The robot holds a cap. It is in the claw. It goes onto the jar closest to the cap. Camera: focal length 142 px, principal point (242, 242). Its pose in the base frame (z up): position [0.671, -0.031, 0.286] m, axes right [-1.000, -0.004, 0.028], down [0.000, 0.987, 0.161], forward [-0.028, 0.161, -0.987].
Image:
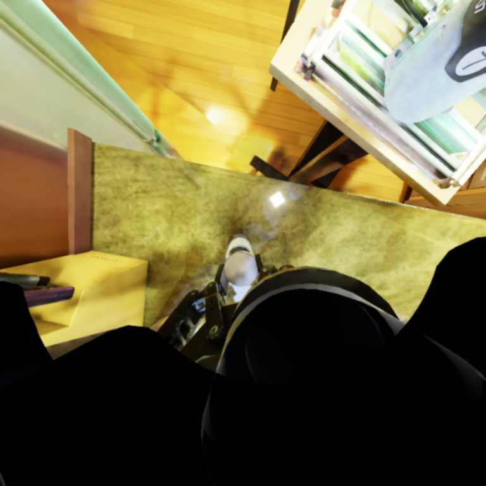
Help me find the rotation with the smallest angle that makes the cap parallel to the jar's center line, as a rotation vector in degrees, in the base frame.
[-8, -10, 0]
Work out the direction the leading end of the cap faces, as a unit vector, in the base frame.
[-0.17, 0.14, -0.98]
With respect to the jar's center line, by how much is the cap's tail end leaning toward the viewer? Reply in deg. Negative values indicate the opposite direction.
+8
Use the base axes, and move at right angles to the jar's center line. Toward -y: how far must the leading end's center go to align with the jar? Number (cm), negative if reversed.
+0.8
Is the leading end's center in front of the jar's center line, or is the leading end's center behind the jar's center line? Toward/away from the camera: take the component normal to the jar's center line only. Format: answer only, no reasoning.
Behind
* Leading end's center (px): (242, 267)
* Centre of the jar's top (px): (239, 259)
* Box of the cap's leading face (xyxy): [225, 250, 259, 283]
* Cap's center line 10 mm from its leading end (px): (240, 269)
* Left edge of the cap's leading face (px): (225, 267)
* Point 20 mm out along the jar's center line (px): (239, 263)
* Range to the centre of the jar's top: 20.2 cm
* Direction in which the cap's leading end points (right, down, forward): [0.14, -0.02, 0.99]
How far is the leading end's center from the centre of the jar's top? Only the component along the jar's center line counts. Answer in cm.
Hard to tell at this size: probably 0.2 to 2.3 cm. A closer look would settle it.
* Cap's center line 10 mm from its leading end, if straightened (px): (242, 270)
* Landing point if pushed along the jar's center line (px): (241, 264)
